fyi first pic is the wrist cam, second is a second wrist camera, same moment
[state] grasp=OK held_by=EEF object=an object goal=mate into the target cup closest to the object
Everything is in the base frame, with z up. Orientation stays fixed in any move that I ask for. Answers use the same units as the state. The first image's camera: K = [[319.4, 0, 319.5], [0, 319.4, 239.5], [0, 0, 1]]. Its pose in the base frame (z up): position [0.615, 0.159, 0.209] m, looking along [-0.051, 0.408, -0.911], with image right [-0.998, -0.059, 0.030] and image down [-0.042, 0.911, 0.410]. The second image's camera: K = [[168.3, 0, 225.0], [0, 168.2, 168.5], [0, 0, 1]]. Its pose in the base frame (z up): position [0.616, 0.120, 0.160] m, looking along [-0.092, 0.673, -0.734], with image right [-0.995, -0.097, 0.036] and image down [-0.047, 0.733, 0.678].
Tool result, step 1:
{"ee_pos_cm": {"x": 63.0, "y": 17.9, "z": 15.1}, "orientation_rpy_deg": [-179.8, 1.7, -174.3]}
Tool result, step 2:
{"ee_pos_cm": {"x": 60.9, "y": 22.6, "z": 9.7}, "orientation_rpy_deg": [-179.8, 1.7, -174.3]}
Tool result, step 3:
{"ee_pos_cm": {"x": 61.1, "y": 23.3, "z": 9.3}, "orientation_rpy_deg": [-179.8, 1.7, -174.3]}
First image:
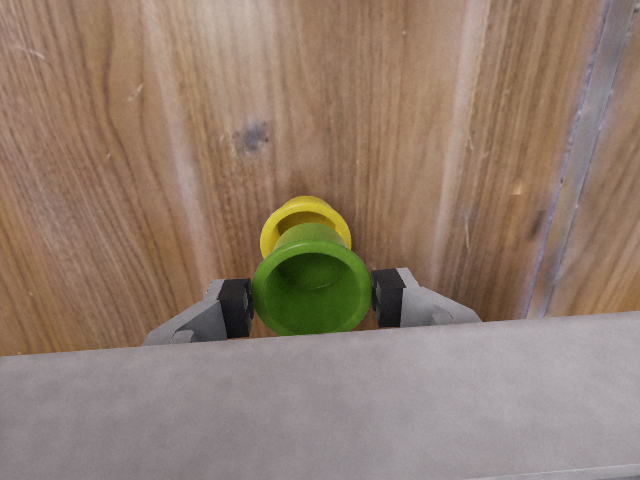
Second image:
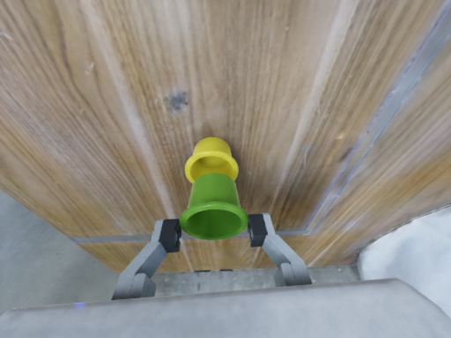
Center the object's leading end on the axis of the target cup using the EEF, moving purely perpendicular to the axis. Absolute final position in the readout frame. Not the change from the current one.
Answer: {"x": 61.4, "y": 23.9, "z": 9.3}
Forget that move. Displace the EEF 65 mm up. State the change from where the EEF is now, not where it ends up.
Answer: {"x": 0.0, "y": 0.0, "z": 6.5}
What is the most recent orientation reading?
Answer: [-179.8, 1.7, -174.3]
